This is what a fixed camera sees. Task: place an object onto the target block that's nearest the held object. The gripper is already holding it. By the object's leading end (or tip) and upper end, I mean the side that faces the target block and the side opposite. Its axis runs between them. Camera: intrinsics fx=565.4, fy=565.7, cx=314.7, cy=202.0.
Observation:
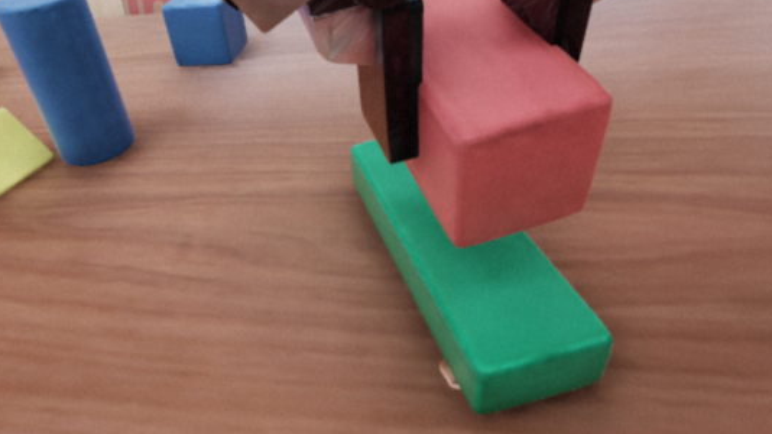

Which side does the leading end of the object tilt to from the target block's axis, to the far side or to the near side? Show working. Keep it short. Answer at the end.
Leading end at [459, 146]
20 mm back along its center line: [462, 75]
If it were straight, that would be at [461, 68]
The difference has a component of 6.1 px to the near side
At about 1.96 px/mm, that's 6.1 / 1.96 = 3.1 mm
Its upper end leans asin(3.1 / 20) = 9° that way, so its leading end points to the far side
Answer: Far side
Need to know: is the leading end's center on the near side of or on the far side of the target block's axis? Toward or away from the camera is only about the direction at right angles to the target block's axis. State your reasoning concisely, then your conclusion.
Leading end at [459, 146], target block at [451, 217]
Gap along the axis ≈ 17.6 mm
Pushed straight on, it lands at [457, 204]
Its miss has a component of 13.3 px to the far side
Scale that way ≈ 2.41 px/mm
Offset = 13.3 / 2.41 = 5.5 mm
Answer: Far side
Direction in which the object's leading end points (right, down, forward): [0.15, 0.69, 0.71]
